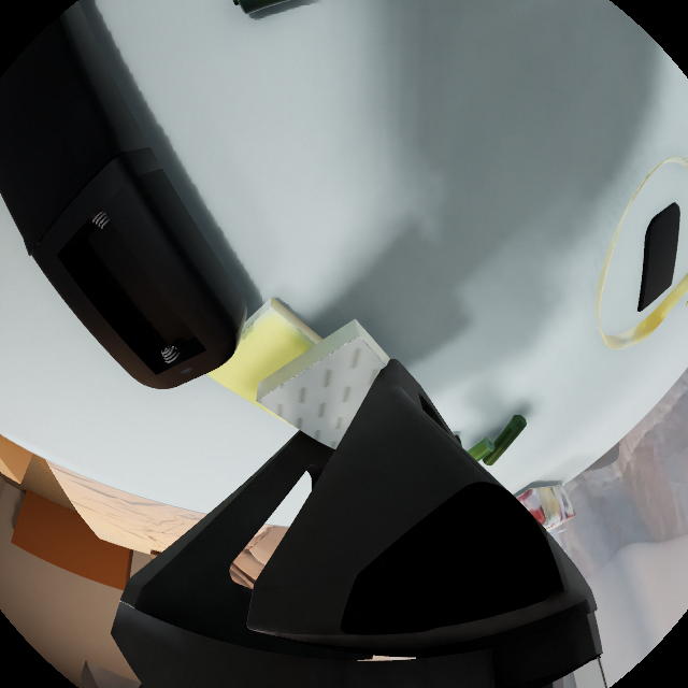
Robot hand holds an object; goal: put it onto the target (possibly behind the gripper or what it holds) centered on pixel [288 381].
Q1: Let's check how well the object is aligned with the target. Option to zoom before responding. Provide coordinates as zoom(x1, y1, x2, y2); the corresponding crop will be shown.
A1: zoom(100, 150, 500, 550)
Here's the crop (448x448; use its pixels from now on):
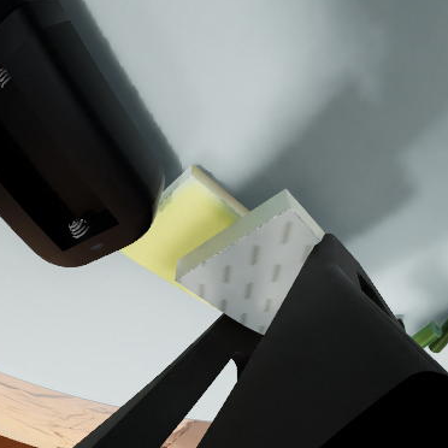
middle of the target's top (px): (210, 258)
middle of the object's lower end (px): (283, 276)
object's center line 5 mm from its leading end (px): (285, 289)
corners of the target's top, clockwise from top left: (115, 249), (192, 175), (303, 265), (224, 314)
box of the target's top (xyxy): [115, 175, 303, 314]
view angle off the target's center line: 45.6°
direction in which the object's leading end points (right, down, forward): [-0.10, -0.62, 0.77]
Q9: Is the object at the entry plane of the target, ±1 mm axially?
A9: no
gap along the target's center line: 12 mm
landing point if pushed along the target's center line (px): (278, 248)
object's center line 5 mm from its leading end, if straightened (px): (286, 289)
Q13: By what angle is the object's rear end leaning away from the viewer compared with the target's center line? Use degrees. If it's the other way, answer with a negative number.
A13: 0.0
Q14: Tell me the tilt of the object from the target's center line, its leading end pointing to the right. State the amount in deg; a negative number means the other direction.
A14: 1.1
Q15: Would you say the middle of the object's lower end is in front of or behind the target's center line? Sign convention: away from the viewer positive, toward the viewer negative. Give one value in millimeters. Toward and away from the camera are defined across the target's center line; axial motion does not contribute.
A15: -2
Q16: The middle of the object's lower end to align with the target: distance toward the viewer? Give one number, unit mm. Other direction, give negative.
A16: -2
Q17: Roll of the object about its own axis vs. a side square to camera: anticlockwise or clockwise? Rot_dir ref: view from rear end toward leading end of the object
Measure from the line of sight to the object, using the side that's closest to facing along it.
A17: anticlockwise
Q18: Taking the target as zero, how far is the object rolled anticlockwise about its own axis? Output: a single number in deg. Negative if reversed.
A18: -3.7
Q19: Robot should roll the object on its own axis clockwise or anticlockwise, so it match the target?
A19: anticlockwise
